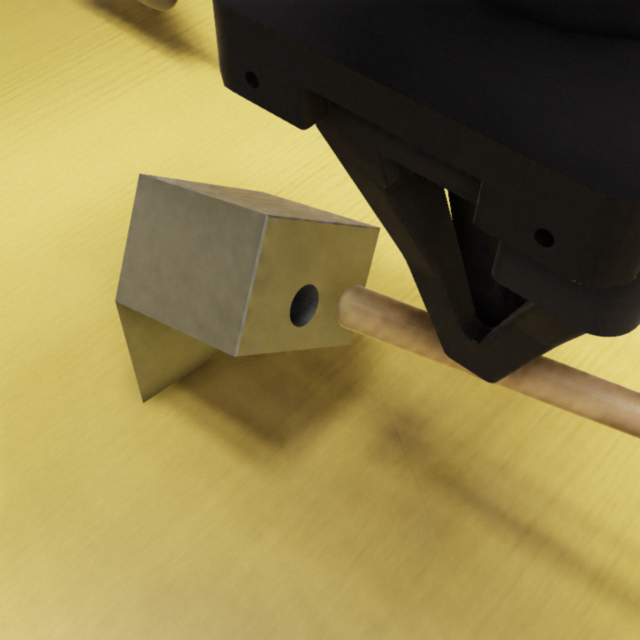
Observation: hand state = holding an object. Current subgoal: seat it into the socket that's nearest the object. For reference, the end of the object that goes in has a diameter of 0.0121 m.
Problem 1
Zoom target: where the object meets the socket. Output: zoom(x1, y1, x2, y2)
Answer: zoom(270, 170, 460, 360)
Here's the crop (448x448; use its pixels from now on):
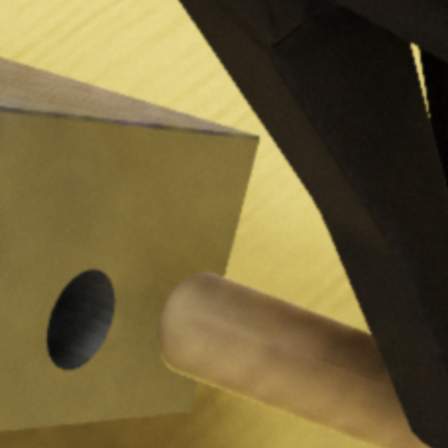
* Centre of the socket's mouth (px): (81, 320)
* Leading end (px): (180, 317)
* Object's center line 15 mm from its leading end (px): (286, 358)
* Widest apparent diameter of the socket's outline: 106 px
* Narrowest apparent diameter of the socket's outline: 60 px
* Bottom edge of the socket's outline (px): (62, 369)
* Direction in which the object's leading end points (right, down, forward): [-0.77, -0.32, 0.56]
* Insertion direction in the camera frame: [-0.78, -0.31, 0.55]
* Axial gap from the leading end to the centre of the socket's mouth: 14.1 mm
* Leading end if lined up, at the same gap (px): (173, 356)
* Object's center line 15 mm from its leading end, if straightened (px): (287, 357)
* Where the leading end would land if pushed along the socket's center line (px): (87, 281)
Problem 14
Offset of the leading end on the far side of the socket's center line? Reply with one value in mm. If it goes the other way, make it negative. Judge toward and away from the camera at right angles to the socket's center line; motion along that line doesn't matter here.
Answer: -1.7
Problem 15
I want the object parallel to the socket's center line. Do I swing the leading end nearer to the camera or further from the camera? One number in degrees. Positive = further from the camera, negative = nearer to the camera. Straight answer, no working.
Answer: -1
